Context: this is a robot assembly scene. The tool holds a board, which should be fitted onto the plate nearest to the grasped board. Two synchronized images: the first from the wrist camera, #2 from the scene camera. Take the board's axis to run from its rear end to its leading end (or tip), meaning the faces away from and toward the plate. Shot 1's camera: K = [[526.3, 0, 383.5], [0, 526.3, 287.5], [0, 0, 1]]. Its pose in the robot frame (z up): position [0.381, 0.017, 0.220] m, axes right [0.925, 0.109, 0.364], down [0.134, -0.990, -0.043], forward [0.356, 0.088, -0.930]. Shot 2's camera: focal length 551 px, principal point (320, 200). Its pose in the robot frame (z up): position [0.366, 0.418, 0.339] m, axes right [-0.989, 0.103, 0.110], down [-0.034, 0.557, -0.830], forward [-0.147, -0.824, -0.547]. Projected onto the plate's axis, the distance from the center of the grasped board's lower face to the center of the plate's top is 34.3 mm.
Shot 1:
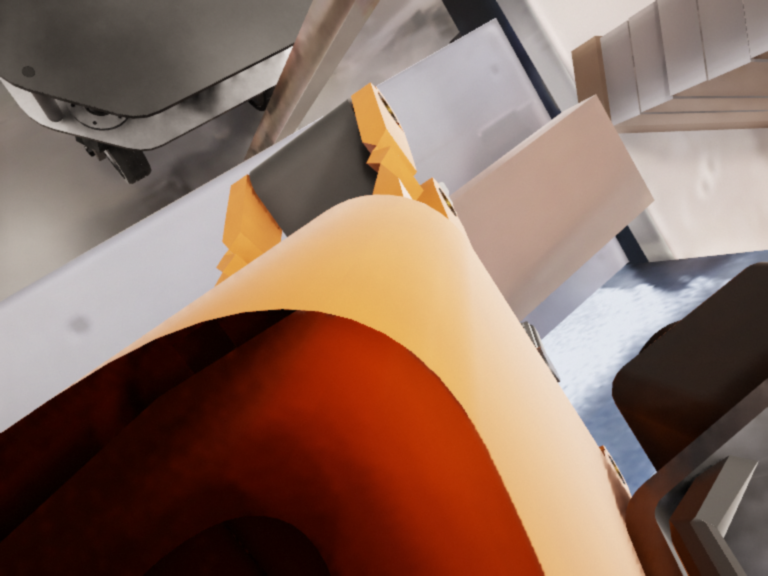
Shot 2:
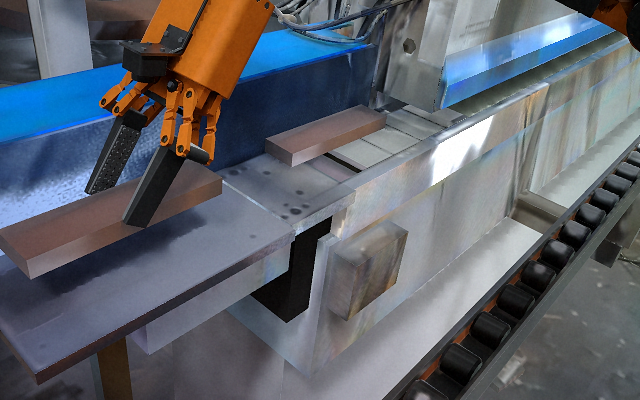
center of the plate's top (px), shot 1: (361, 294)
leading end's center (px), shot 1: (431, 290)
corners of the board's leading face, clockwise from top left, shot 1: (165, 406), (563, 111), (618, 208), (260, 523)
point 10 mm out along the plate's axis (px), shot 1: (370, 293)
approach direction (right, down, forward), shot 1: [-0.36, 0.04, 0.93]
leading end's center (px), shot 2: (123, 218)
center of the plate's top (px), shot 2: (142, 249)
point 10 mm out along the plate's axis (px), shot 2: (142, 240)
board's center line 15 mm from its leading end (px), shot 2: (121, 203)
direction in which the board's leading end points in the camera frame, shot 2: [-0.12, 0.83, 0.54]
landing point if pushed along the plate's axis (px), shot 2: (126, 250)
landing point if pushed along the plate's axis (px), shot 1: (393, 293)
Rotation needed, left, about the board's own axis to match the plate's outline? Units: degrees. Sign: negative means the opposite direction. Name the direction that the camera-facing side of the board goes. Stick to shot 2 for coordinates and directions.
1
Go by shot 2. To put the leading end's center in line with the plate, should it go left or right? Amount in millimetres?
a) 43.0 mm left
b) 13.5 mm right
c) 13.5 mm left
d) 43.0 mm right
b
